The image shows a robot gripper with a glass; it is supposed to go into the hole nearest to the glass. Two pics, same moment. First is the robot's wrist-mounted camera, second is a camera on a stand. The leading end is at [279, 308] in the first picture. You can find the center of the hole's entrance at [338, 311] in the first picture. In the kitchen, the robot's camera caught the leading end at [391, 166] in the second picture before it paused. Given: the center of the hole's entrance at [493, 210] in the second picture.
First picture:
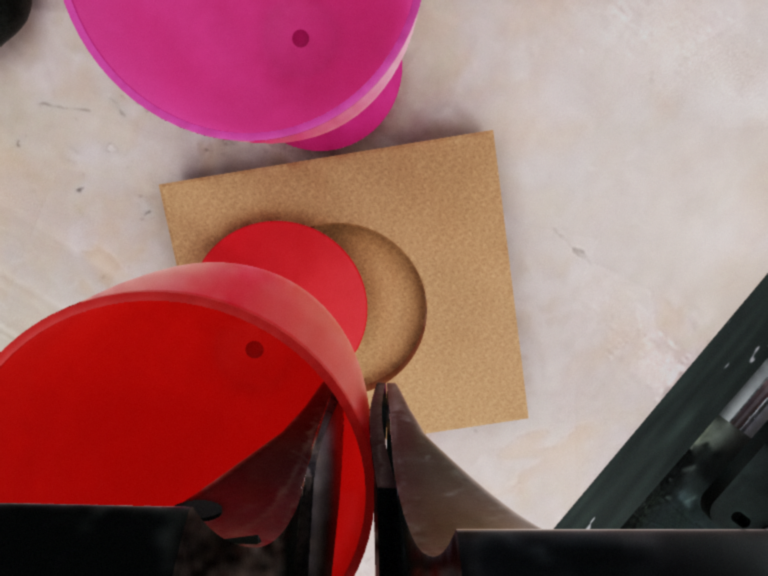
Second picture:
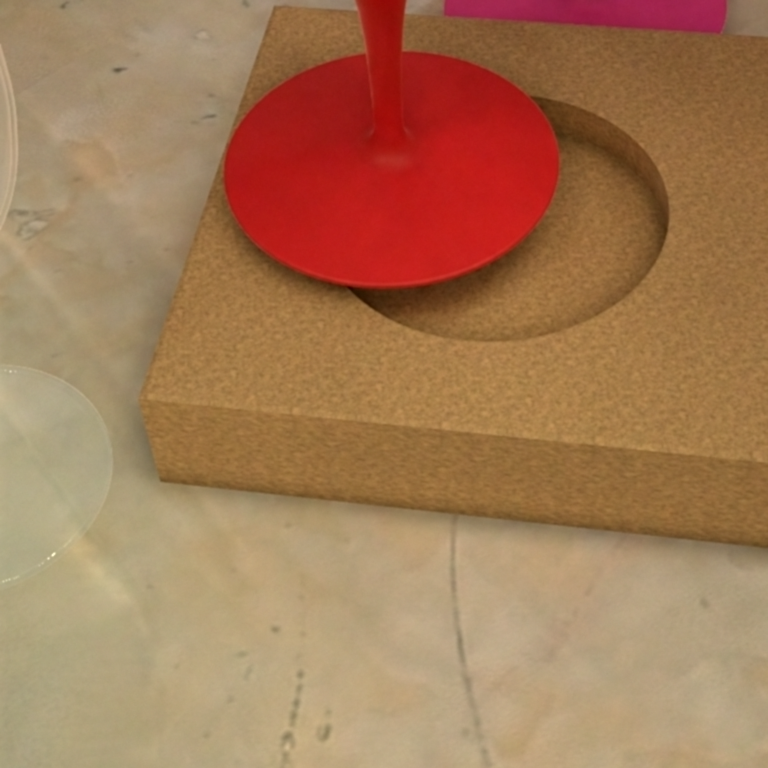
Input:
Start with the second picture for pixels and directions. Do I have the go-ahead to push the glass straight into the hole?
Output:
Not yet. Shift the glass 23.4 mm right and 11.9 mm to the near side. Then guide it straight in.
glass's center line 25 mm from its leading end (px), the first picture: [271, 322]
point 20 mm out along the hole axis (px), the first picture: [334, 322]
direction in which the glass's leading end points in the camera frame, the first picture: [-0.02, -0.19, 0.98]
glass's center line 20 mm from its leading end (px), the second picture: [387, 103]
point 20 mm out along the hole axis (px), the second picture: [491, 148]
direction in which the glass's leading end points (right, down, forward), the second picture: [0.05, 0.64, 0.77]
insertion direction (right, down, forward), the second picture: [0.07, 0.64, 0.76]
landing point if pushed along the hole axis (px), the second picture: [392, 182]
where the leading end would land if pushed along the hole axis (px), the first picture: [281, 306]
